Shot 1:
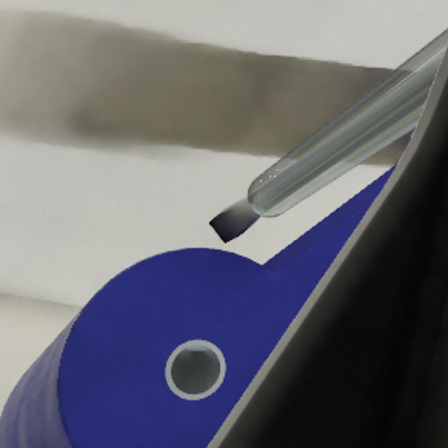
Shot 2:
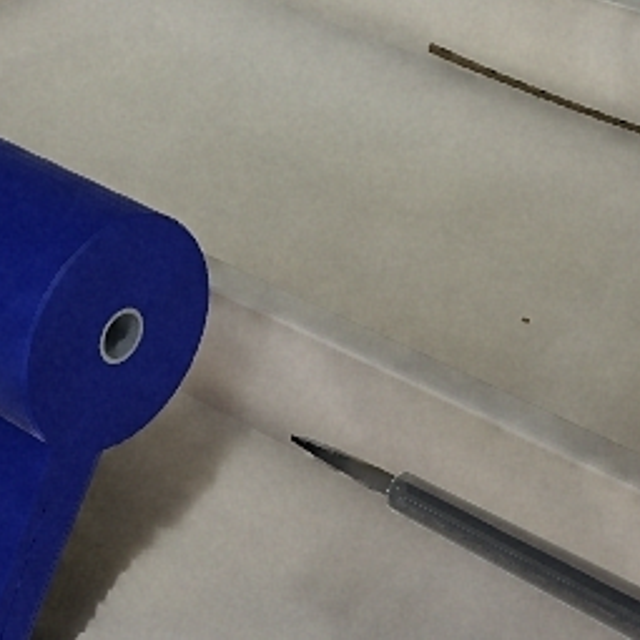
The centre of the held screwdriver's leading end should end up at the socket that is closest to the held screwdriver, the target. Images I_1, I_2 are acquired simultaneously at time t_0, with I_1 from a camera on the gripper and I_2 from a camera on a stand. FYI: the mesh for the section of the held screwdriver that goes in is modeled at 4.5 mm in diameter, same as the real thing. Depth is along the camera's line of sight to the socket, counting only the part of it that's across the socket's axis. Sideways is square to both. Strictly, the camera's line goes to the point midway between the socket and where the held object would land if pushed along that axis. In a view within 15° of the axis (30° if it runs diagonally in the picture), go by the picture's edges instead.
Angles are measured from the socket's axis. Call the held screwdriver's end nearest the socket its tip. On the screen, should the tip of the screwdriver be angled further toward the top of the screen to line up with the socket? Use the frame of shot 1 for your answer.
No

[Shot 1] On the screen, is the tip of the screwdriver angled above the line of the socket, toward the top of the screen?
Yes

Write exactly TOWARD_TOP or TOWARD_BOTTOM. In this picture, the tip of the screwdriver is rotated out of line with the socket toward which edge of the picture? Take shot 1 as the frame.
TOWARD_TOP

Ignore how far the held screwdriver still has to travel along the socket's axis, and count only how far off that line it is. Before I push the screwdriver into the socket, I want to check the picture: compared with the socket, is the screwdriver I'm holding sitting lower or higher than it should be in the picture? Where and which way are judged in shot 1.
higher

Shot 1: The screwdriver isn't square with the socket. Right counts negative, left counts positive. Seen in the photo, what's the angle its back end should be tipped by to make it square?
2°

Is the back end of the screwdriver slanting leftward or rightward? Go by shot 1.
It slants rightward.

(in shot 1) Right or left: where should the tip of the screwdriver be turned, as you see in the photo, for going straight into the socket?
right

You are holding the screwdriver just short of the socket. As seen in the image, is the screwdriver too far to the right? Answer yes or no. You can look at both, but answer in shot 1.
No

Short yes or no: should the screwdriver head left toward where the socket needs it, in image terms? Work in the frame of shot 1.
No

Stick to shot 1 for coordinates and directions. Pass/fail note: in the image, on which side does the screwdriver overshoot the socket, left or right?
Left
